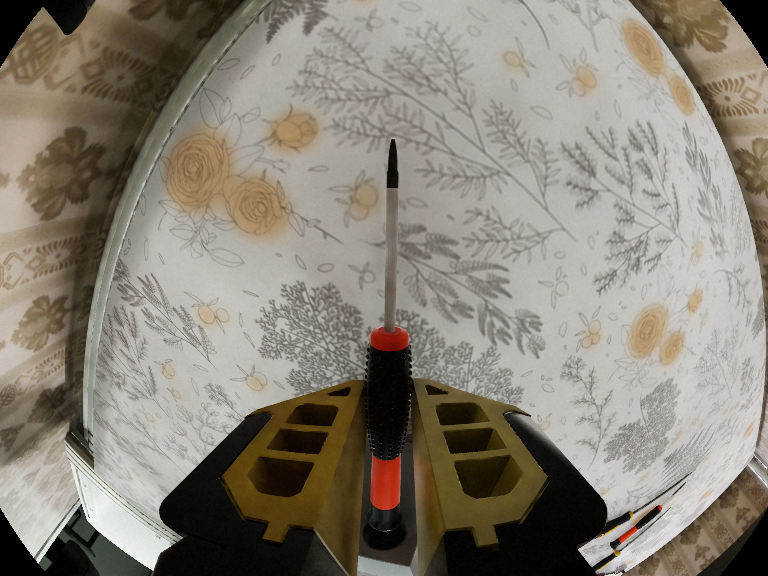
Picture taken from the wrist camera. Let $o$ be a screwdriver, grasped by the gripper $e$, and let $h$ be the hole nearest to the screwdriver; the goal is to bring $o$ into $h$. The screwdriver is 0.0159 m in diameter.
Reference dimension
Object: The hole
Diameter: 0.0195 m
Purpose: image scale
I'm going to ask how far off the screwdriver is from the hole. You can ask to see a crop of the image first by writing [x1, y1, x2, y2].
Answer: [290, 426, 440, 576]
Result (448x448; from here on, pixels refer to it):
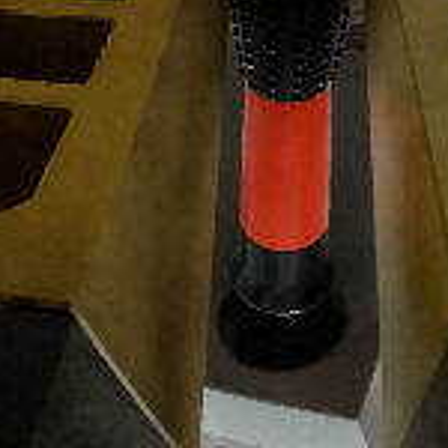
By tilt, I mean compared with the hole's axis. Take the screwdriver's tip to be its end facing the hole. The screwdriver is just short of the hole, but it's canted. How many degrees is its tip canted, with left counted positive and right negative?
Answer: +10.5°
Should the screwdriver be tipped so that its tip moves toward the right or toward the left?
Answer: Its tip should move toward the right.
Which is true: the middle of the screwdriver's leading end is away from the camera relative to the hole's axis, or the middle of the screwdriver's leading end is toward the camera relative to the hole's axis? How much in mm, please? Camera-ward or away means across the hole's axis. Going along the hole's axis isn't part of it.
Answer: away, 5.9 mm
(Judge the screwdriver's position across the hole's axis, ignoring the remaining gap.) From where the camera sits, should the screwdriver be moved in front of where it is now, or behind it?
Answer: in front
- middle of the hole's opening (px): [281, 316]
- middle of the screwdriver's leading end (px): [282, 275]
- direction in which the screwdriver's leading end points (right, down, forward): [-0.01, 0.96, 0.28]
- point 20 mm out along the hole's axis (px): [255, 254]
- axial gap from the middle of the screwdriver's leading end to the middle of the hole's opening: 2.4 mm
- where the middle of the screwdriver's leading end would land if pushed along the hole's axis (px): [285, 282]
